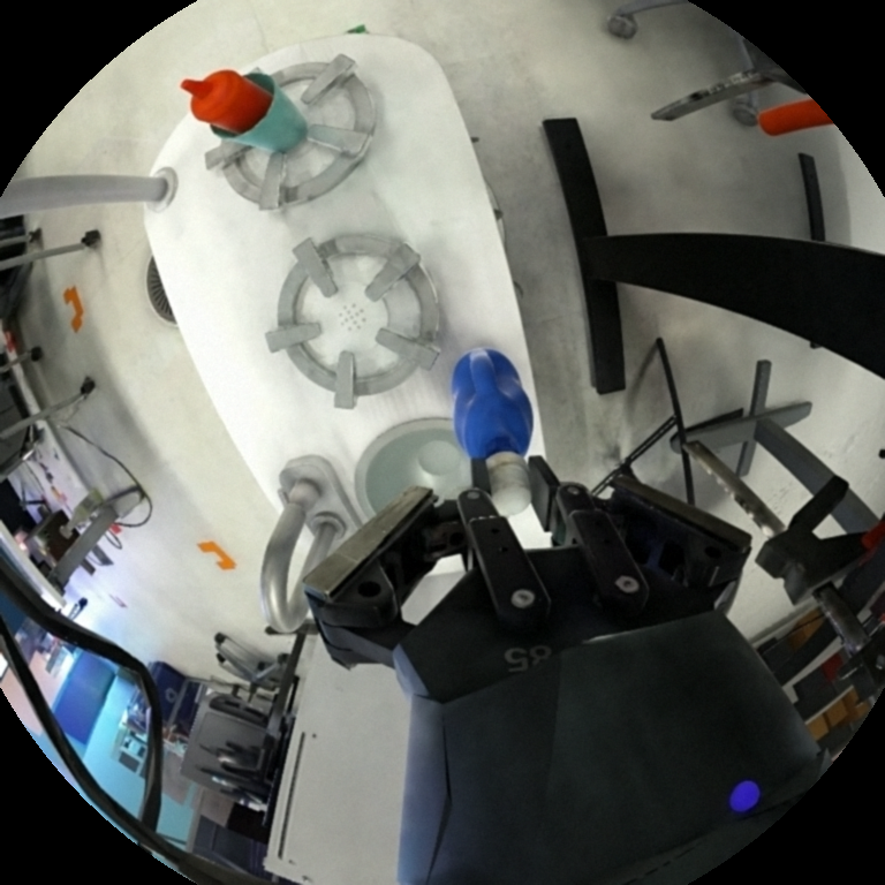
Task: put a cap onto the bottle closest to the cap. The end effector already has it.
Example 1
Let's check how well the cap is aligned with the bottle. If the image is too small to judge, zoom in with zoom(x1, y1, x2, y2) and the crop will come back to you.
zoom(430, 400, 550, 520)
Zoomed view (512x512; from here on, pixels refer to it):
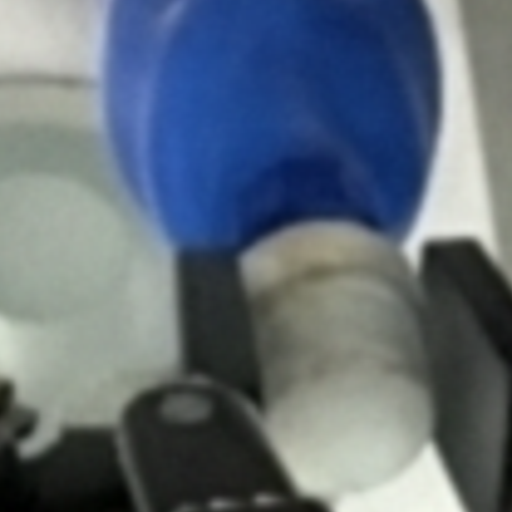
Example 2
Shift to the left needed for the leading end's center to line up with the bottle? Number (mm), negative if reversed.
-0.2
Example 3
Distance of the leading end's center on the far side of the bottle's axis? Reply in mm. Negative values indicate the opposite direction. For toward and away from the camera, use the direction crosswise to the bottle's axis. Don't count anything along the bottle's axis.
-2.2
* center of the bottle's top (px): [308, 253]
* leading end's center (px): [319, 306]
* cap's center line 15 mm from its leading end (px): [336, 383]
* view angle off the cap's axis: 35.9°
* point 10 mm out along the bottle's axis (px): [318, 297]
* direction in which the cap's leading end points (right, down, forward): [0.01, -0.50, 0.87]
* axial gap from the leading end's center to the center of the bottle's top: 15.0 mm
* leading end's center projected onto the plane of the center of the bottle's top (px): [304, 239]
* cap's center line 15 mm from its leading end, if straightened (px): [335, 383]
